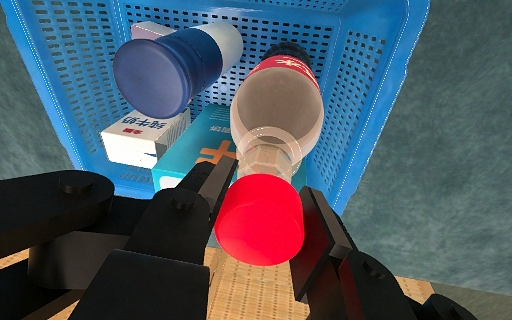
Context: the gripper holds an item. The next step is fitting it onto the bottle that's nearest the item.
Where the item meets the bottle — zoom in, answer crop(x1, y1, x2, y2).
crop(190, 110, 330, 250)
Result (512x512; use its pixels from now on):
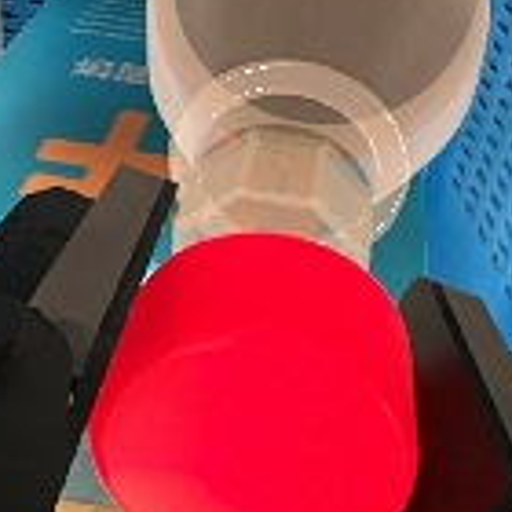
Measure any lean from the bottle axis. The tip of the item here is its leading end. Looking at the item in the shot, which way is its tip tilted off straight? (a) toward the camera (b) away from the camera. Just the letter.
b
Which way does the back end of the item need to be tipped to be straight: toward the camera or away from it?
The back end needs to be tipped away from the camera.
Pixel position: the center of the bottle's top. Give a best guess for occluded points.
(266, 272)
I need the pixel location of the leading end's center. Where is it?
(266, 346)
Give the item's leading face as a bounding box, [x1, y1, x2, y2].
[129, 225, 408, 450]
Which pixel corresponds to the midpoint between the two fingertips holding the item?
(266, 330)
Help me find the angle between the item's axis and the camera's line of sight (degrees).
38.9
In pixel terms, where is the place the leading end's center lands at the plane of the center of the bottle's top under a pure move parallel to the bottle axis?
(278, 277)
